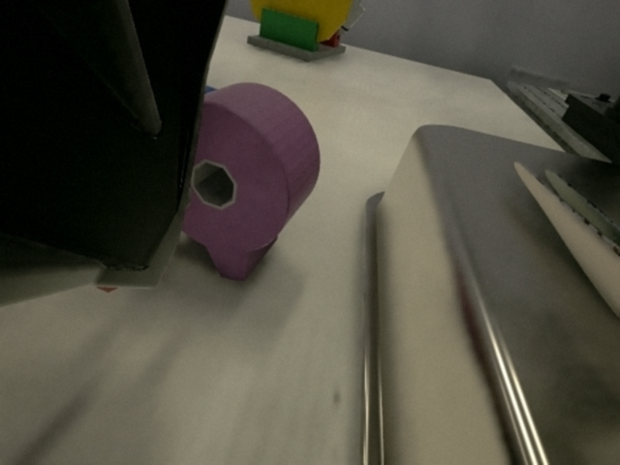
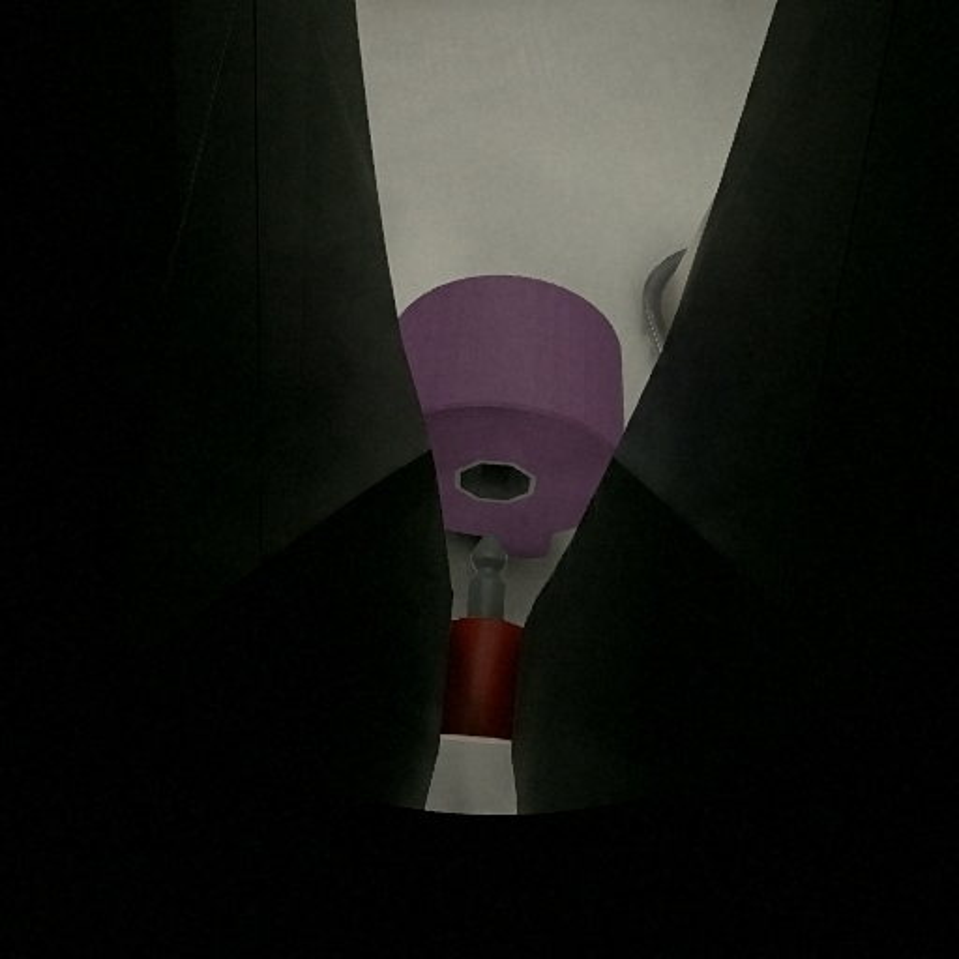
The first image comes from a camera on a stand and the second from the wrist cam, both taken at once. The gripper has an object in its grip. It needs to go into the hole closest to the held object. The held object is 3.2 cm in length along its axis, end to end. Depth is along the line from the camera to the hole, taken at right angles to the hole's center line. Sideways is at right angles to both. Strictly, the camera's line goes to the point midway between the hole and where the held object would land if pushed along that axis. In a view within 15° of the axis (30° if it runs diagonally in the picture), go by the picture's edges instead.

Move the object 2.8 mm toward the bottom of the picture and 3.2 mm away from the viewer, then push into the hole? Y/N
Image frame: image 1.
No. Swing the object's rear end 3.4° toward the top of the picture and 3.9° toward the viewer, pivoting on its leading end. Then make that move, and slide it straight in.
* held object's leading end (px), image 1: [188, 189]
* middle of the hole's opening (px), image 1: [213, 185]
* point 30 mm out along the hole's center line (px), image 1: [142, 237]
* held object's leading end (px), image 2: [491, 535]
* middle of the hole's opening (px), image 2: [494, 482]
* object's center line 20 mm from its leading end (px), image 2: [481, 658]
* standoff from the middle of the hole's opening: 12.5 mm
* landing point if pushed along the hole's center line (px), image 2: [496, 470]
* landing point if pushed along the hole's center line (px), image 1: [214, 171]
